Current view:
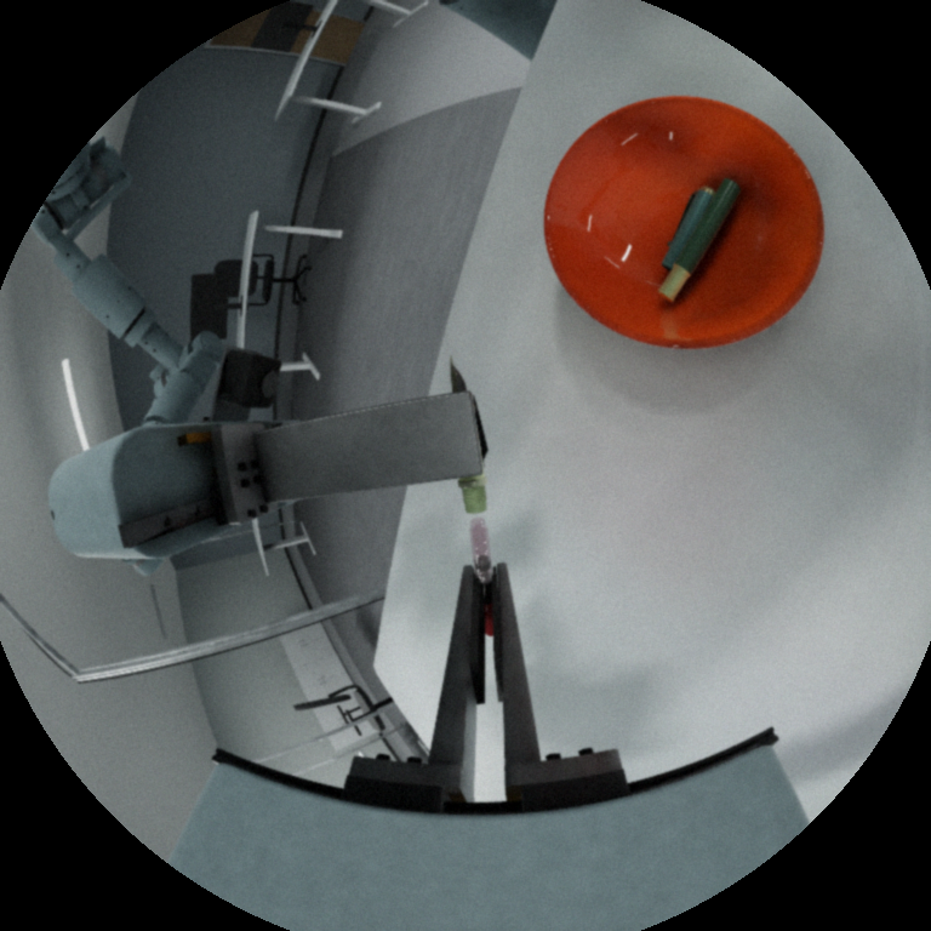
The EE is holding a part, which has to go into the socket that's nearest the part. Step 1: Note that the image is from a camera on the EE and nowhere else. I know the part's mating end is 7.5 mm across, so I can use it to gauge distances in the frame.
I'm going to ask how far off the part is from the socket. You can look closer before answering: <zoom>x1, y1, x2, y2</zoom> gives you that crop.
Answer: <zoom>420, 500, 550, 630</zoom>
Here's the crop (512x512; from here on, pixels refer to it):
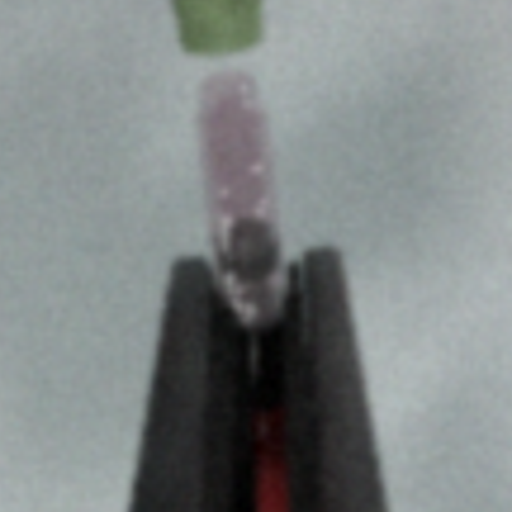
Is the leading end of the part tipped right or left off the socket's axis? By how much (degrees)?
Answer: 0 degrees
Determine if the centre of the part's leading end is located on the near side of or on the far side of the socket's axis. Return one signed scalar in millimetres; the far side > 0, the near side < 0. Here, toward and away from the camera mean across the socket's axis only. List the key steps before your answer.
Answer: Leading end at [228, 88], socket at [223, 44]
Gap along the axis ≈ 2.5 mm
Pushed straight in, it lands at [224, 63]
Its miss has a component of 18.7 px to the near side
Scale that way ≈ 2.6 px/mm
Offset = 18.7 / 2.6 = 7.2 mm
So: -7.2
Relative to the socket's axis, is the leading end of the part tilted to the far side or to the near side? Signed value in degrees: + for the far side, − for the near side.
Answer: -21
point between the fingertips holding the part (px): [266, 355]
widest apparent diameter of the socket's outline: 72 px
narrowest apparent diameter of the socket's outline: 18 px
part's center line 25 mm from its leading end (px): [251, 274]
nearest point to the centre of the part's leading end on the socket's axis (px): [226, 68]
